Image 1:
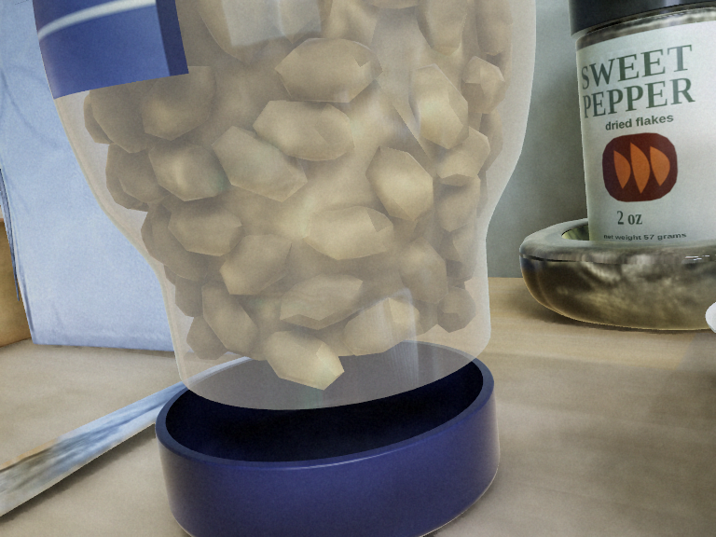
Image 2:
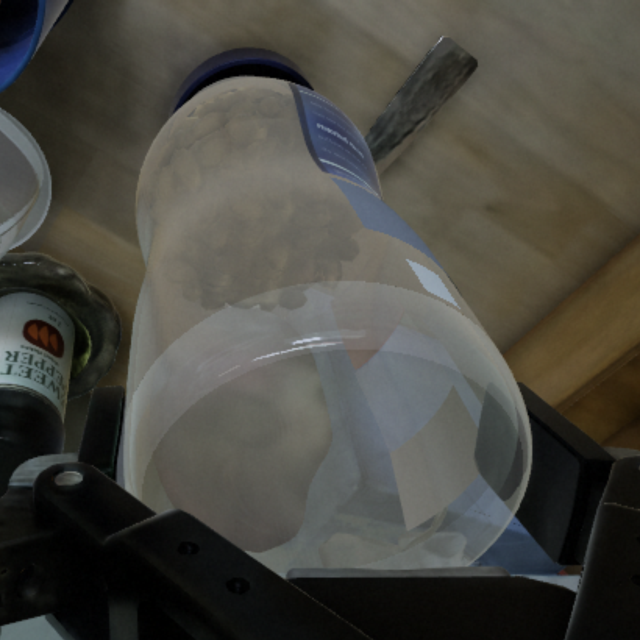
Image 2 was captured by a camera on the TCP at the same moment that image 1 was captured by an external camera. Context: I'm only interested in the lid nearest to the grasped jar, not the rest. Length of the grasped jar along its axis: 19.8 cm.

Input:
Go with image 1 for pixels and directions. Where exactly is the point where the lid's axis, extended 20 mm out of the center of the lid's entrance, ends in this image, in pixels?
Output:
(312, 290)
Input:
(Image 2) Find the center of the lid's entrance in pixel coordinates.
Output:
(245, 140)
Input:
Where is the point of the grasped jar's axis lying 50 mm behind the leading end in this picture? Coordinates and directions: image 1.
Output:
(300, 83)
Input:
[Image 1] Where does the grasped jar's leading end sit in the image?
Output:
(335, 341)
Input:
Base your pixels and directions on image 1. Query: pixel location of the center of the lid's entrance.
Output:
(325, 388)
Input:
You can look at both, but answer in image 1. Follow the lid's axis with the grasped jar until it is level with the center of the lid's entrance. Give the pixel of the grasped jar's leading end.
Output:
(340, 383)
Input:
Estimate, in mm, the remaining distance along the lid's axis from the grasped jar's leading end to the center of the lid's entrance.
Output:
9 mm
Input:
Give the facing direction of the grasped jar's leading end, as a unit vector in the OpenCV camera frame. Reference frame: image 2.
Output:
[0.02, -0.61, 0.79]
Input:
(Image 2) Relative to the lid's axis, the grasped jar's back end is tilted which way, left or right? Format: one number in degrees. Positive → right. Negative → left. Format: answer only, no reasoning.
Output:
1
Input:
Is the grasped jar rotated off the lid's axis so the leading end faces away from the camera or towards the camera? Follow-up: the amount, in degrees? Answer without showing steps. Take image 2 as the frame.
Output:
away, 3 degrees
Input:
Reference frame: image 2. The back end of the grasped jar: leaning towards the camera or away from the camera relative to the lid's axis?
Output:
towards
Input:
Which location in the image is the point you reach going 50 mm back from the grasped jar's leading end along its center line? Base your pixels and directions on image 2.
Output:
(252, 203)
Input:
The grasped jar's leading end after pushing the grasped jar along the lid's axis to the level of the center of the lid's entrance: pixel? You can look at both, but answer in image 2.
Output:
(238, 144)
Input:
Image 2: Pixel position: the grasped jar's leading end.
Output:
(240, 153)
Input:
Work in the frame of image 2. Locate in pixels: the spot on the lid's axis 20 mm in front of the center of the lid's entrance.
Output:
(250, 160)
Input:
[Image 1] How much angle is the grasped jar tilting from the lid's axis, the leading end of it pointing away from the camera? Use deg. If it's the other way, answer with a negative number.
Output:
3
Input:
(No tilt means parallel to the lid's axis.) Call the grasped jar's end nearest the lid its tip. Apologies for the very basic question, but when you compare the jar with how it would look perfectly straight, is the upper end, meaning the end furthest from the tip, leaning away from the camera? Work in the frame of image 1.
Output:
No
